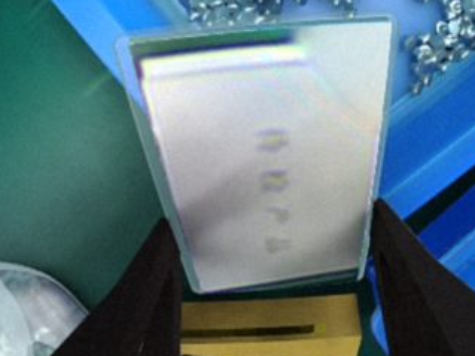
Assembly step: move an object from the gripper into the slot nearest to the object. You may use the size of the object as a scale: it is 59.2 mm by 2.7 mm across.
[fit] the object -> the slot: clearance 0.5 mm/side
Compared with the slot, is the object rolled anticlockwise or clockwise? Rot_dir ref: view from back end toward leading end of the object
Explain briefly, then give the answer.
Across its leading end, its midline runs from [194, 292] to [361, 279]
Matched to the slot, that would run from [194, 290] to [361, 281]
So it's rolled about 2° anticlockwise
So: anticlockwise

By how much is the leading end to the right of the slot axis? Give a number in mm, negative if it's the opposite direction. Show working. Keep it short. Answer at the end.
Leading end at [277, 286], slot at [237, 332]
Gap along the axis ≈ 28.0 mm
Pushed straight in, it lands at [280, 320]
Its miss has a component of 45.0 px to the right
Scale that way ≈ 2.54 px/mm
Offset = 45.0 / 2.54 = 17.7 mm
So: 17.7

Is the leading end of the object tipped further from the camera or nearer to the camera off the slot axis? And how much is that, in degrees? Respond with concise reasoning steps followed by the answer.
Leading end at [277, 286]
50 mm back along its center line: [269, 191]
If it were straight, that would be at [269, 195]
The difference has a component of 3.6 px further from the camera
At about 2.9 px/mm, that's 3.6 / 2.9 = 1.2 mm
Its back end leans asin(1.2 / 50) = 1° that way, so its leading end points nearer to the camera
So: nearer, 1°

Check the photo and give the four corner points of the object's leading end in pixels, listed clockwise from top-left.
[194, 289], [360, 275], [361, 282], [194, 295]

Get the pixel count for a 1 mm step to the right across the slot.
2.5

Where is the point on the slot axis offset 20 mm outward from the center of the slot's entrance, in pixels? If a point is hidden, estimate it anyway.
[231, 310]

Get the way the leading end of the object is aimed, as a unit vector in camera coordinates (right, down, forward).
[0.08, 0.70, 0.71]

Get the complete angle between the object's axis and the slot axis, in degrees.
2°
